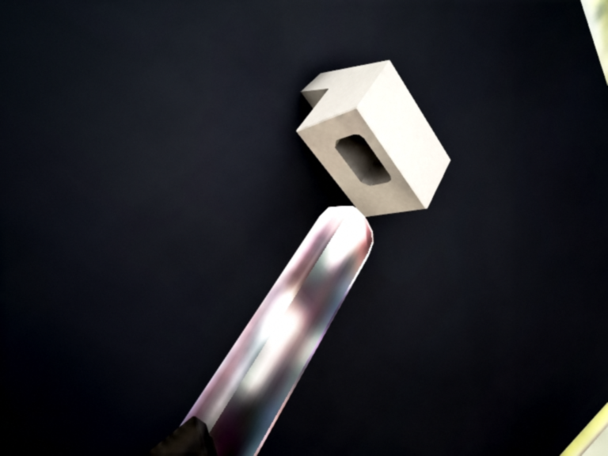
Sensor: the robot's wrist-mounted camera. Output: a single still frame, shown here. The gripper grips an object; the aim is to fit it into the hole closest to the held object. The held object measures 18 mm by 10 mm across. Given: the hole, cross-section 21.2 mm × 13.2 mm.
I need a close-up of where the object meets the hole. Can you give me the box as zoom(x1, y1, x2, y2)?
zoom(130, 90, 480, 440)
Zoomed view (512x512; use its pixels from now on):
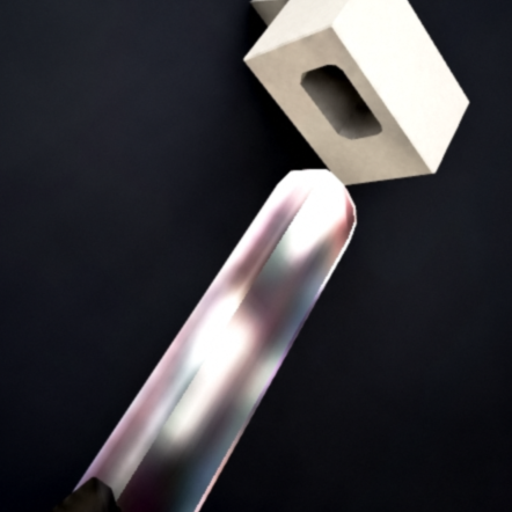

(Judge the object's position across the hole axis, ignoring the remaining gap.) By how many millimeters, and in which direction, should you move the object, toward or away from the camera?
3 mm away from the camera

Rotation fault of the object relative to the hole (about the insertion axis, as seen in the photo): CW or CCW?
CW

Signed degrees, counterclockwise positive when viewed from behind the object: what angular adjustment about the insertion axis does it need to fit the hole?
+3

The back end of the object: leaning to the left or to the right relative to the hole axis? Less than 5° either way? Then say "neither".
neither

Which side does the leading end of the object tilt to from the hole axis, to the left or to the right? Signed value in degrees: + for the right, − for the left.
1

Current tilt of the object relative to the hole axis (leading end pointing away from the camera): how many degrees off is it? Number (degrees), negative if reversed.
-1

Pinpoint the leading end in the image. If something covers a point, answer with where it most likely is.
(330, 185)

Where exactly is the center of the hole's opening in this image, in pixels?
(340, 104)

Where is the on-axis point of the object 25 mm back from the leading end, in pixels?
(272, 280)

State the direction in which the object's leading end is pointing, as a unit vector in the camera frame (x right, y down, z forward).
[0.50, -0.73, 0.47]

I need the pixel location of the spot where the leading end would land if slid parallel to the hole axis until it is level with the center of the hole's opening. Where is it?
(373, 112)

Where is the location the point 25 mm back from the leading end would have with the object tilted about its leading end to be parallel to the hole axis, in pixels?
(274, 280)
